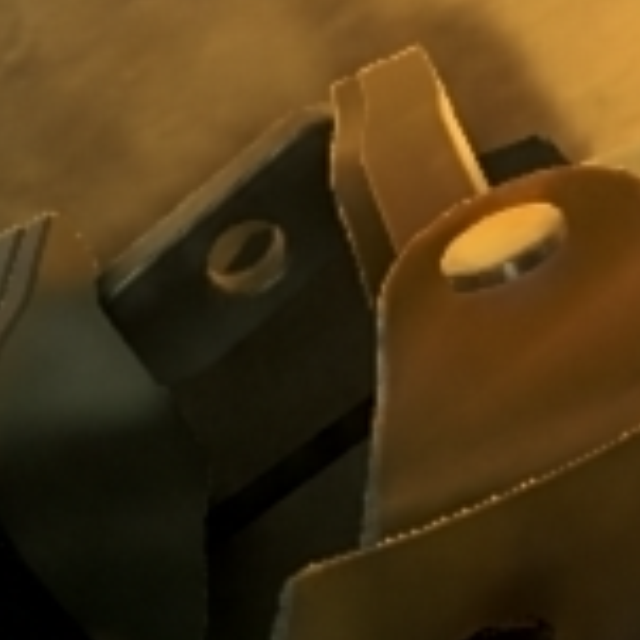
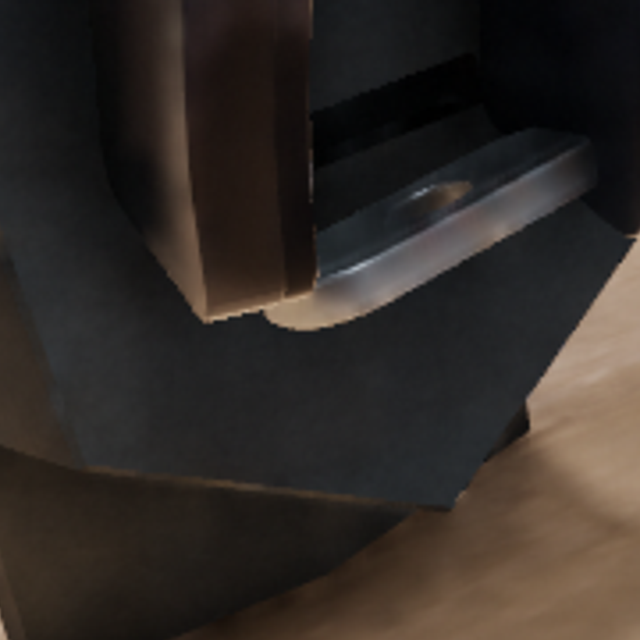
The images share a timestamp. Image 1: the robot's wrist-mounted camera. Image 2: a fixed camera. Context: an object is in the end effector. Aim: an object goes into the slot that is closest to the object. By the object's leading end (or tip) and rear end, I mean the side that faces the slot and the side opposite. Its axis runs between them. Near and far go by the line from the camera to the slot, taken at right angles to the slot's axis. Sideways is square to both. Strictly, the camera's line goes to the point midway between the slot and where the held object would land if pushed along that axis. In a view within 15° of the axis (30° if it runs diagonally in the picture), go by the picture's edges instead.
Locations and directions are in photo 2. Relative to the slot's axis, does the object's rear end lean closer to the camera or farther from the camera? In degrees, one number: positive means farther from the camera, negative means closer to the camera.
1
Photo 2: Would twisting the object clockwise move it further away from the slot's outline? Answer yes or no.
No
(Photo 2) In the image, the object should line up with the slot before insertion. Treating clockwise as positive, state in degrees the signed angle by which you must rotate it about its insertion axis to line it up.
+5°
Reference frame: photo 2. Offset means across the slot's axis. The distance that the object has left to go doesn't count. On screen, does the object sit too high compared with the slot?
No
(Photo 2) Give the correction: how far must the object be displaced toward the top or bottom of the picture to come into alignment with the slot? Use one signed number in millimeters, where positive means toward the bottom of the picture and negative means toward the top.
-5.3 mm
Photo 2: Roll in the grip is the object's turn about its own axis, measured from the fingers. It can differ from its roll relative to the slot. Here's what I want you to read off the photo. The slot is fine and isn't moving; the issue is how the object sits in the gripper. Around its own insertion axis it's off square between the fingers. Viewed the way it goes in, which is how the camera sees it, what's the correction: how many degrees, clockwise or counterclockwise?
13 degrees clockwise
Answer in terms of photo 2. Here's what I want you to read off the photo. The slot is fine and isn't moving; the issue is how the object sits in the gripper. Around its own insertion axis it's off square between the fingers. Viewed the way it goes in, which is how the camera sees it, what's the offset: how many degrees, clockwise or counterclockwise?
13 degrees counterclockwise
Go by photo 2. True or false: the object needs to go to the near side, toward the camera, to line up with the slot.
False
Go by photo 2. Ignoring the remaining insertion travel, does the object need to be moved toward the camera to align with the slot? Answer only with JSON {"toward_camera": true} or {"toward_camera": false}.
{"toward_camera": false}
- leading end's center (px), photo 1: (284, 291)
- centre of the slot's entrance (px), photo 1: (346, 432)
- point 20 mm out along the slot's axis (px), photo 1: (174, 266)
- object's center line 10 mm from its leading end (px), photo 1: (197, 201)
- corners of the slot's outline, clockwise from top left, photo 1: (205, 513), (475, 313), (494, 341), (217, 545)
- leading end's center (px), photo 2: (392, 217)
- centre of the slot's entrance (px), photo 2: (335, 132)
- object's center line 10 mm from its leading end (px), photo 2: (481, 225)
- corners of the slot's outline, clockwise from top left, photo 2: (167, 168), (474, 50), (488, 100), (185, 221)
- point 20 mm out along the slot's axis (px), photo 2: (502, 129)
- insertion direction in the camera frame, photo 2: [-0.55, -0.09, 0.83]
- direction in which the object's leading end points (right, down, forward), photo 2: [-0.56, -0.12, 0.82]
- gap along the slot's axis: 9.8 mm
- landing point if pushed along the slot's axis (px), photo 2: (317, 213)
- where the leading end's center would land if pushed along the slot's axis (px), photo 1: (361, 369)
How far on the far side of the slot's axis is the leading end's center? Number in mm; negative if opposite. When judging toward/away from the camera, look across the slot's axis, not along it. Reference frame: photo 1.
3.8
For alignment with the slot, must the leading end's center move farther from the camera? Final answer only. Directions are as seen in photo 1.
no
